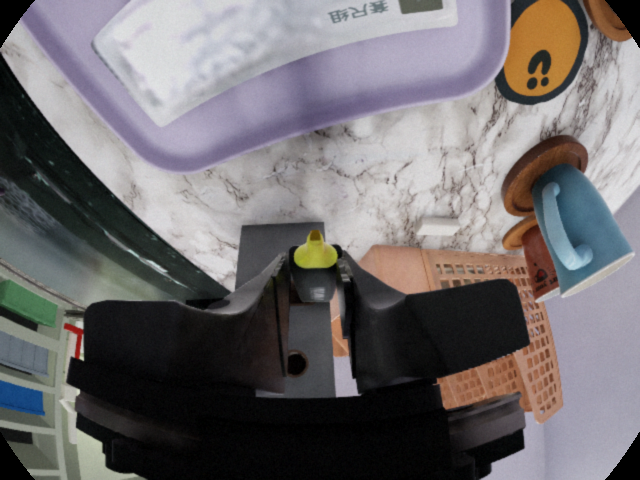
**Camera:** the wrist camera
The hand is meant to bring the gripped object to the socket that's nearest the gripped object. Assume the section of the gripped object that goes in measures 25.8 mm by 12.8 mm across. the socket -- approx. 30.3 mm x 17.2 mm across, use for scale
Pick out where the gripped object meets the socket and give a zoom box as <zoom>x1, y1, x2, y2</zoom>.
<zoom>240, 180, 410, 350</zoom>
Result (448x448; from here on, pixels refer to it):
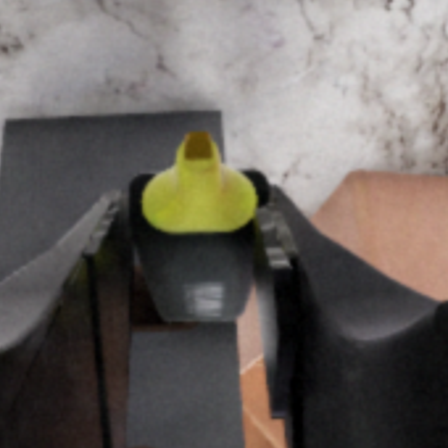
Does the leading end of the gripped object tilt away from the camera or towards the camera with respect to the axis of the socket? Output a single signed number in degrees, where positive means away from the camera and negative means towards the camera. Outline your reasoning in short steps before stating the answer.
If it were straight, the gripped object would be seen about 19° from end-on
It's seen about 15° from end-on
Its tail end leans 19 - 15 = 4° towards the camera, so its leading end points away from the camera
=> +4
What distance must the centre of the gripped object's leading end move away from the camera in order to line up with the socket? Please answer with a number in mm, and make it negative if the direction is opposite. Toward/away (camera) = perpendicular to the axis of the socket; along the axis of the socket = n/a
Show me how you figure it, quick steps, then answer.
Leading end at (201, 302), socket at (138, 298)
Gap along the axis ≈ 0.3 mm
Pushed straight in, it lands at (201, 302)
Its miss has a component of 13.8 px towards the camera
Scale that way ≈ 3.19 px/mm
Offset = 13.8 / 3.19 = 4.3 mm
=> +4.3
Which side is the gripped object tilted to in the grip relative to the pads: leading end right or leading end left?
left
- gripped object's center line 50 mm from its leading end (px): (200, 243)
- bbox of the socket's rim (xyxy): [87, 269, 190, 327]
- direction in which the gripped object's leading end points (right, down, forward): [-0.01, 0.46, 0.89]
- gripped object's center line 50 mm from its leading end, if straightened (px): (199, 232)
